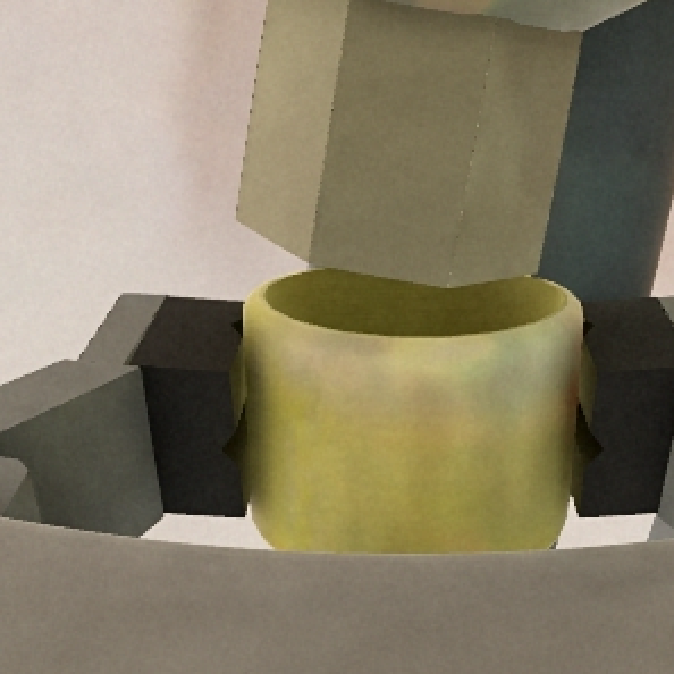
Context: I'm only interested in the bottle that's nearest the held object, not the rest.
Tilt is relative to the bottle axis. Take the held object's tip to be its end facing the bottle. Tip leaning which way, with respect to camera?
Away from the camera.

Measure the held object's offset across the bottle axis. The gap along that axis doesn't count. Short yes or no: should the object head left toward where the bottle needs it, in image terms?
Yes

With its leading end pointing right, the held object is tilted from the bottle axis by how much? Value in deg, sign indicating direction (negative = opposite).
-9

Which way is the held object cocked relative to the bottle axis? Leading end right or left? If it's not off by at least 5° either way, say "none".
Left

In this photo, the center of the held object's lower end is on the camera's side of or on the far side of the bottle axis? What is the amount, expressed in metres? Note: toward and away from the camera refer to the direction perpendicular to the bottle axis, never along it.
0.0056 m to the far side

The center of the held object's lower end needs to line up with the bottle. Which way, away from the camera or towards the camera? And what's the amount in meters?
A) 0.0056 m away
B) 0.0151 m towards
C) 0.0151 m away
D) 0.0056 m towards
D
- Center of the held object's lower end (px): (413, 293)
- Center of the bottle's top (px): (389, 232)
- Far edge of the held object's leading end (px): (418, 259)
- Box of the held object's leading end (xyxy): [242, 259, 583, 343]
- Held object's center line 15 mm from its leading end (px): (411, 430)
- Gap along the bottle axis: 0.0075 m
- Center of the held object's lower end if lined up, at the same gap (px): (377, 307)
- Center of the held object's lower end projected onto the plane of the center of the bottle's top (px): (426, 223)
